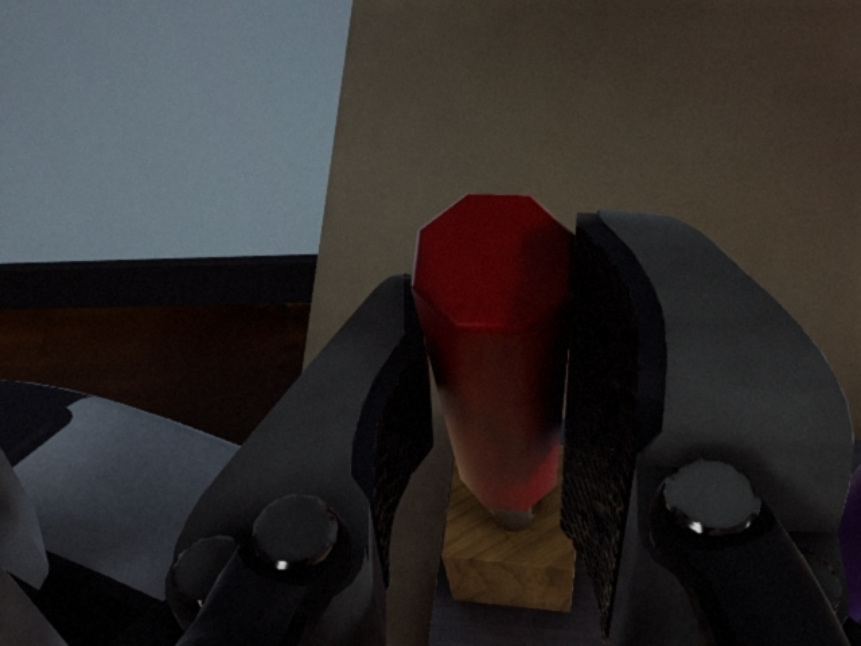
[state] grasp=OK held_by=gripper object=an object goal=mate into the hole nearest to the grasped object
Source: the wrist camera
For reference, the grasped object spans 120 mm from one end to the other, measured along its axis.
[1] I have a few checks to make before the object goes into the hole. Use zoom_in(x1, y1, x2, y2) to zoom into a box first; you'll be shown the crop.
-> zoom_in(400, 450, 590, 640)
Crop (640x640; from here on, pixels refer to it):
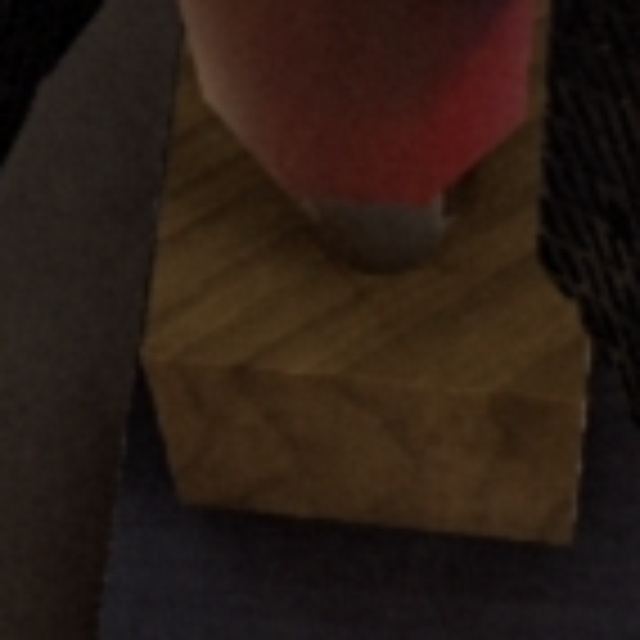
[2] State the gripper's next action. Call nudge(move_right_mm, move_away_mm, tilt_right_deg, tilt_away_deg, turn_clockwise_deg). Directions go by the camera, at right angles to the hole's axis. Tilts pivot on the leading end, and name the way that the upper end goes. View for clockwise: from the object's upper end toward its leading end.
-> nudge(0.2, 3.8, 0, 8, 0)
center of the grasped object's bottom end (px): (380,217)
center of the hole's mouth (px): (379,170)
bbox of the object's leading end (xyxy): [319, 156, 442, 278]
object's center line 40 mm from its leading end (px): (367,49)
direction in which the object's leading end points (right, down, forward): [0.10, 0.43, 0.90]
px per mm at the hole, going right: 14.4
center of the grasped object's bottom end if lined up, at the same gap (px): (379,164)
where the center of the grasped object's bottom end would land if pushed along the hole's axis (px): (380,222)
